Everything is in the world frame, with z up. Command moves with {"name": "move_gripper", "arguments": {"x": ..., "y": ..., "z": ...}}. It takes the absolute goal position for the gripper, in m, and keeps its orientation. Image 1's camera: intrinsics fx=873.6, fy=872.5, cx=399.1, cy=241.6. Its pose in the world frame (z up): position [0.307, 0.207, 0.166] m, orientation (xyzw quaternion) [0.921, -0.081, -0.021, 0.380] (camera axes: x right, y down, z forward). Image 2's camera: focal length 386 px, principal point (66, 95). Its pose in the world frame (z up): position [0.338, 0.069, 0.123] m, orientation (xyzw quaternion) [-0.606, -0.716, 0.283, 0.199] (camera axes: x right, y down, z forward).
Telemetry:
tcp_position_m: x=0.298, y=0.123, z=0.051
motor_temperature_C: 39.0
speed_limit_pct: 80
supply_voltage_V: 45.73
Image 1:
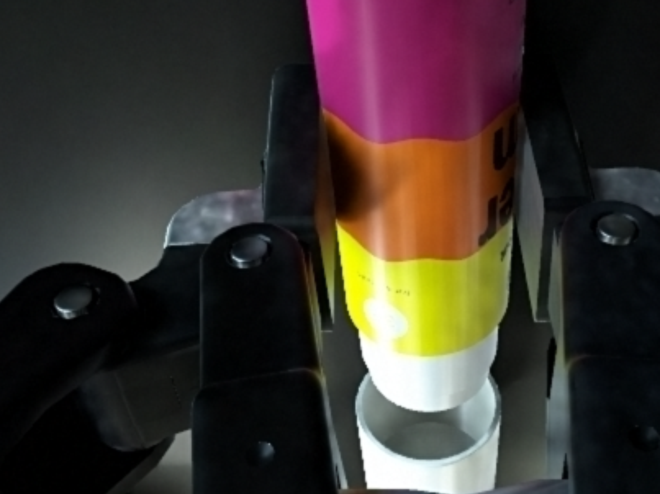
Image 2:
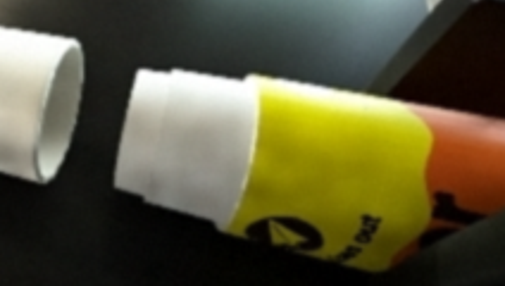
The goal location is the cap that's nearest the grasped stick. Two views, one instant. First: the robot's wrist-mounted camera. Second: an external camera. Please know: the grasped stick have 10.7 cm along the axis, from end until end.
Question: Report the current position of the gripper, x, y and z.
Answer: x=0.298, y=0.123, z=0.051
